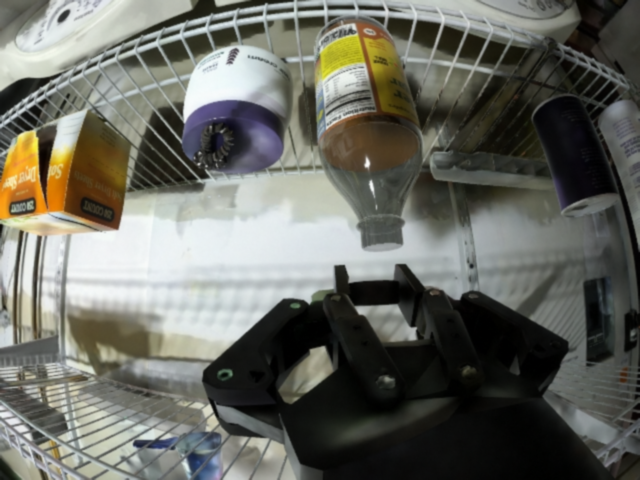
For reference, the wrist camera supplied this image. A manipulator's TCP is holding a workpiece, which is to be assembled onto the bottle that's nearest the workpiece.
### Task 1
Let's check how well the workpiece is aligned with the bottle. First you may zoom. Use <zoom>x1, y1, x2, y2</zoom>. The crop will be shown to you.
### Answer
<zoom>320, 230, 430, 340</zoom>
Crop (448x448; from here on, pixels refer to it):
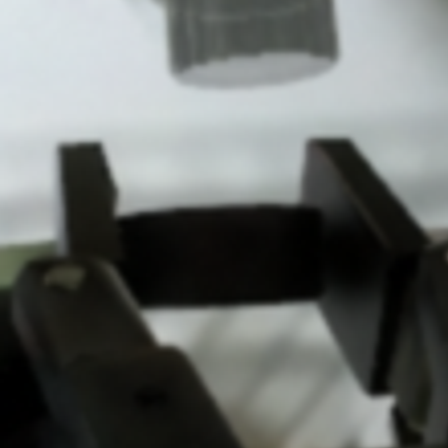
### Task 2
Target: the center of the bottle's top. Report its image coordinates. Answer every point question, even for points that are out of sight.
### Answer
x=254, y=73
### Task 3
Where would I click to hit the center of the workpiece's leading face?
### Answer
x=216, y=216
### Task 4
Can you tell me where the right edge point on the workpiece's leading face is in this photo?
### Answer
x=322, y=210
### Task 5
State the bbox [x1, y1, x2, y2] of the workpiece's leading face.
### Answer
[109, 203, 322, 226]
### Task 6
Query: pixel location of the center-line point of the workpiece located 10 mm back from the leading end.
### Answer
x=218, y=287
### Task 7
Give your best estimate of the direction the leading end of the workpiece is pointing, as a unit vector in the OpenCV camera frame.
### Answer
[-0.01, -0.97, 0.25]
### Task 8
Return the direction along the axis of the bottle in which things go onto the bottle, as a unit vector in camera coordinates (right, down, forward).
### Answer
[-0.02, -0.97, 0.25]
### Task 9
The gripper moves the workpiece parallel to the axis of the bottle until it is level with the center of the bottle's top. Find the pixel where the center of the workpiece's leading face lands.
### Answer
x=208, y=79
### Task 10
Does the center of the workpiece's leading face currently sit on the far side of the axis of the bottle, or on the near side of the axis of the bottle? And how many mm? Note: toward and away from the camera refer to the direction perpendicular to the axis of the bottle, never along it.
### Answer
Hard to tell from this view: somewhere between 5 mm to the near side and 7 mm to the far side. I'd look again from closer, or from another side.
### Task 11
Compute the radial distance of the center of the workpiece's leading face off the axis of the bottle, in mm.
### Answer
7
